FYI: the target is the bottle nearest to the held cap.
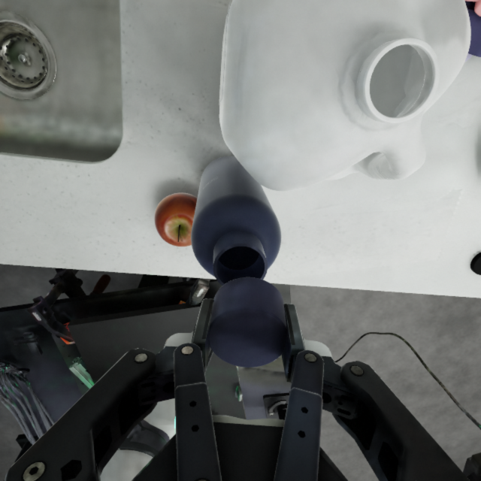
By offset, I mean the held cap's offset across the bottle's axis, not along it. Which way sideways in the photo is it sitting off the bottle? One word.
right

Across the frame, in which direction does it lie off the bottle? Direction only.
right

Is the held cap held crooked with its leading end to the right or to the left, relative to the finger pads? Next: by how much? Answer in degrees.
0°

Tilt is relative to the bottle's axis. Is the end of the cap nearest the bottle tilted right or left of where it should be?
right

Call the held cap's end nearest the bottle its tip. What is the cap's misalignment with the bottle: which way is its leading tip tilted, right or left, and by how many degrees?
Right, 7 degrees

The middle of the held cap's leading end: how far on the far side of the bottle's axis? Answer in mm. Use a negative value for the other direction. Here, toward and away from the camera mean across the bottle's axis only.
9.6

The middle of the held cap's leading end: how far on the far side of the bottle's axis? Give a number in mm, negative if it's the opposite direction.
9.6

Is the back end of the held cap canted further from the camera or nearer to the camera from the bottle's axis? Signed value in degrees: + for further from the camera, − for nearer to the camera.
2
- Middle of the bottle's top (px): [240, 268]
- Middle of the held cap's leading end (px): [248, 305]
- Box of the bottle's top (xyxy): [213, 243, 267, 290]
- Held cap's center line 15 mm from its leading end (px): [248, 323]
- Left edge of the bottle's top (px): [213, 272]
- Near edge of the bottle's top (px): [236, 243]
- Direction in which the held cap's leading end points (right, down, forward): [0.04, -0.47, 0.88]
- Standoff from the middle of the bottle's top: 28.7 mm
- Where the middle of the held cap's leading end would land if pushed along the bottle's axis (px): [244, 279]
